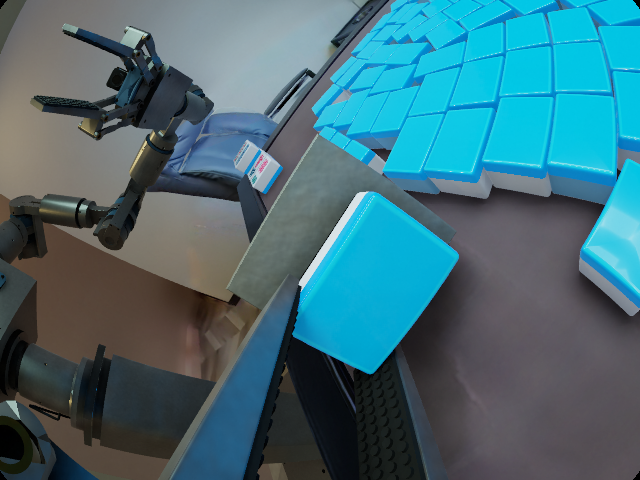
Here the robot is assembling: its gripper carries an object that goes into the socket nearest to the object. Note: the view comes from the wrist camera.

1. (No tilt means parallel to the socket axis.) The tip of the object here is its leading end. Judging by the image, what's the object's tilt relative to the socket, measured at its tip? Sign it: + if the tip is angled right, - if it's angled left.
-5°

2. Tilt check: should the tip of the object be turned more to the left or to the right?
right

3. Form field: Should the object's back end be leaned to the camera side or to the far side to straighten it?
The back end should be leaned 2° to the far side.

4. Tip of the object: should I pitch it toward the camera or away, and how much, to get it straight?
Toward, 2°

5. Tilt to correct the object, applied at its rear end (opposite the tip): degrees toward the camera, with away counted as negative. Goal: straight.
-2°

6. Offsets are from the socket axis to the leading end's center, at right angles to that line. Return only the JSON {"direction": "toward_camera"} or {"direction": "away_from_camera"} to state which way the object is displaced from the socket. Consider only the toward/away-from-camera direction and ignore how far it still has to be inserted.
{"direction": "toward_camera"}

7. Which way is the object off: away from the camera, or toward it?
toward
